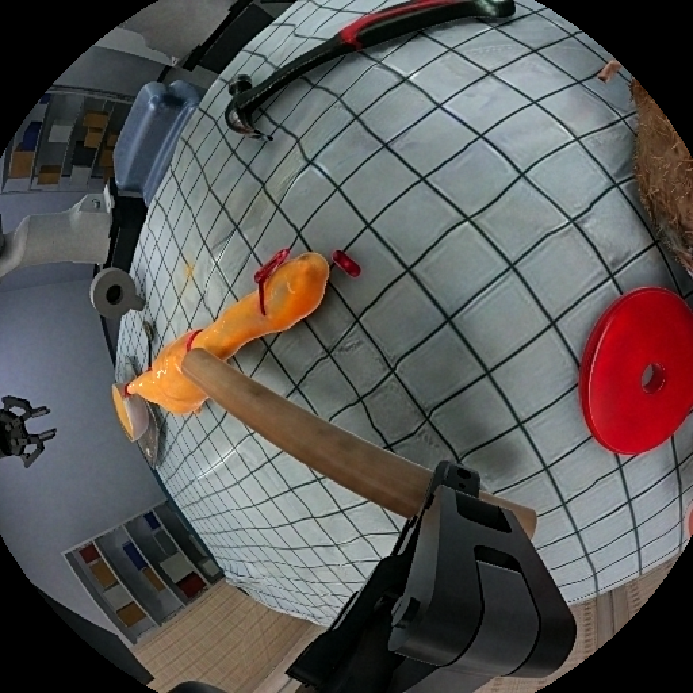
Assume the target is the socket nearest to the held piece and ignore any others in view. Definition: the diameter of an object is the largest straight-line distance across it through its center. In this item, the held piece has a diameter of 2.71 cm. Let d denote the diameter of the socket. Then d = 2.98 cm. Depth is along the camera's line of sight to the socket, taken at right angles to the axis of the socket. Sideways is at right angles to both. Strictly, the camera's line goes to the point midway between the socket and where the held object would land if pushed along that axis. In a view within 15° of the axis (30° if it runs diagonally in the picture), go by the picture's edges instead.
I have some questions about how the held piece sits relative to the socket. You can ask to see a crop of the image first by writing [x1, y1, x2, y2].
[80, 230, 330, 480]
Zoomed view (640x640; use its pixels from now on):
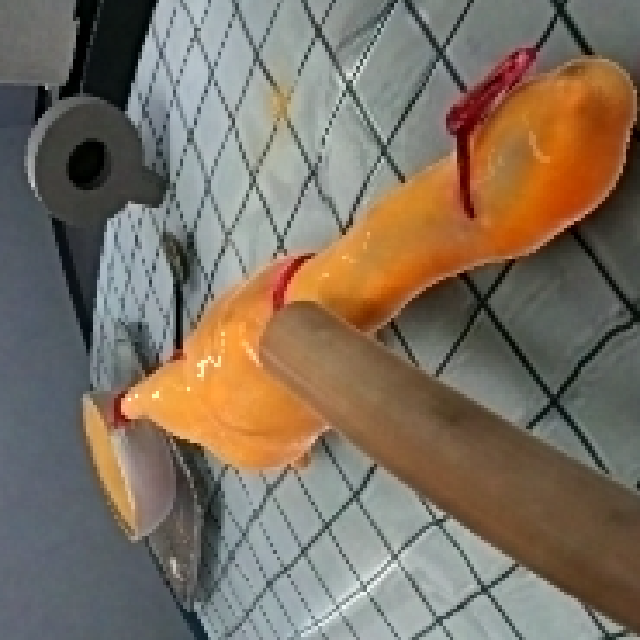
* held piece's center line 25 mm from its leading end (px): (340, 374)
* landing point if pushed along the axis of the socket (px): (91, 167)
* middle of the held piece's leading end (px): (294, 340)
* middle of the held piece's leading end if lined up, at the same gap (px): (291, 337)
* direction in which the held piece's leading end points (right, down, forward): [-0.86, -0.34, 0.39]
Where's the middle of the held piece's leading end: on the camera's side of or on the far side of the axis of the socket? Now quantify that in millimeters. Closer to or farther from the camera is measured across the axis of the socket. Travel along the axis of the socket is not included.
Can't tell exactly from this view: somewhere between 4 mm to the camera's side and 6 mm to the far side. A closer look or another angle would help.
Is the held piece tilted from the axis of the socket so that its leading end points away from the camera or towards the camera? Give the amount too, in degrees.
1° towards
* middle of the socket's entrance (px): (89, 165)
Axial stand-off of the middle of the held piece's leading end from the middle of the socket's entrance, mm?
Unclear from this far: about 239 to 284 mm. A closer look would settle it.
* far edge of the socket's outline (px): (106, 180)
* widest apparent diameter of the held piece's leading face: 88 px
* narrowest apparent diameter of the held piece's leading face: 67 px
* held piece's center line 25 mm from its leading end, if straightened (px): (339, 374)
